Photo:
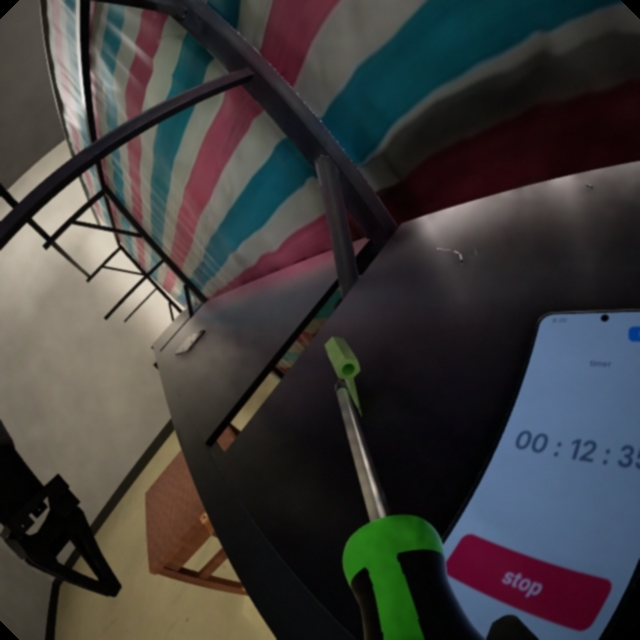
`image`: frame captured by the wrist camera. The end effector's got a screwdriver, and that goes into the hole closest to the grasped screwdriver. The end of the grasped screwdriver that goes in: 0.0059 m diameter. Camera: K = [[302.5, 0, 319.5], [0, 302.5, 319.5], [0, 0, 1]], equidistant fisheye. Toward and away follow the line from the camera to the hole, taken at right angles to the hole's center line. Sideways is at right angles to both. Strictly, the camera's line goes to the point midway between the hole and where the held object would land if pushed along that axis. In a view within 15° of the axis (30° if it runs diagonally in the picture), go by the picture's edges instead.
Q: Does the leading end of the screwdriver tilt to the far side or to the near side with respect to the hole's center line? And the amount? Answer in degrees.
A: 13° to the far side
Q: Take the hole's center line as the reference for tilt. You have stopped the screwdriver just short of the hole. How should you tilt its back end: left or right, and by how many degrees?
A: Right, 3°
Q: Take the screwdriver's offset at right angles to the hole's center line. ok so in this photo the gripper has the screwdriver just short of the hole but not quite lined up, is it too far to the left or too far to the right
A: too far to the left
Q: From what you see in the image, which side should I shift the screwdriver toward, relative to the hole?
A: The right
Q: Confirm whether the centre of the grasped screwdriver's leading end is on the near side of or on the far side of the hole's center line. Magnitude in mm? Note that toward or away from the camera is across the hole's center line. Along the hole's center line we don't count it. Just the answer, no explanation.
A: 3.2 mm to the far side
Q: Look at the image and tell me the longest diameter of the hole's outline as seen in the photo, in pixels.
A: 13
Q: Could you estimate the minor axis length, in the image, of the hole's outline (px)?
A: 11
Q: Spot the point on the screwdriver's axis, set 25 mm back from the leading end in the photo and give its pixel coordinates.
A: (344, 400)
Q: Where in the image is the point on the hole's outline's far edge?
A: (350, 374)
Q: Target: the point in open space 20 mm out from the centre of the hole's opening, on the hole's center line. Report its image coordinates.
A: (359, 388)
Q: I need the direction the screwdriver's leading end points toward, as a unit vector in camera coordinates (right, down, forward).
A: [-0.05, -0.17, 0.98]
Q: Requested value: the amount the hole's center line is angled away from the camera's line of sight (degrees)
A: 34
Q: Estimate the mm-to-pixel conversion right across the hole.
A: 1.8
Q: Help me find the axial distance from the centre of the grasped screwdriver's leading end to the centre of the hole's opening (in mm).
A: 1.6
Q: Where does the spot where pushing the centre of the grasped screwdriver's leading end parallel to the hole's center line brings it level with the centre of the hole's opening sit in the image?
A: (338, 380)
